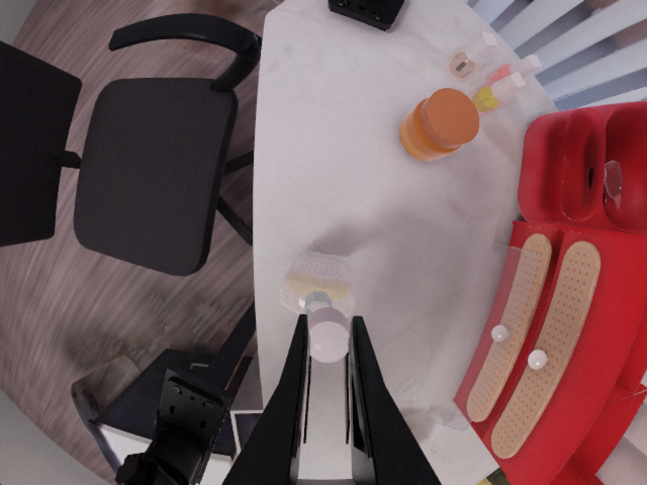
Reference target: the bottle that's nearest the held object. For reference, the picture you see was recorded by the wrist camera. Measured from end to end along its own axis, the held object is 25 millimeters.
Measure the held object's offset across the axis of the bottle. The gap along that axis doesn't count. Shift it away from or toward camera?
Toward

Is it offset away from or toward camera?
Away

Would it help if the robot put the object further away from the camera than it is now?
No

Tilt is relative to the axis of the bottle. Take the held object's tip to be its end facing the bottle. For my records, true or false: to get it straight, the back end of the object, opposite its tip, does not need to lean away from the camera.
False

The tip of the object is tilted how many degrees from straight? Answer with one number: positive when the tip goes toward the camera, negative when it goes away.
-8°

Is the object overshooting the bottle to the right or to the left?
right

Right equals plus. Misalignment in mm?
4.5 mm

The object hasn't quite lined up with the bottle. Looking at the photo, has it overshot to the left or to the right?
It has overshot to the right.
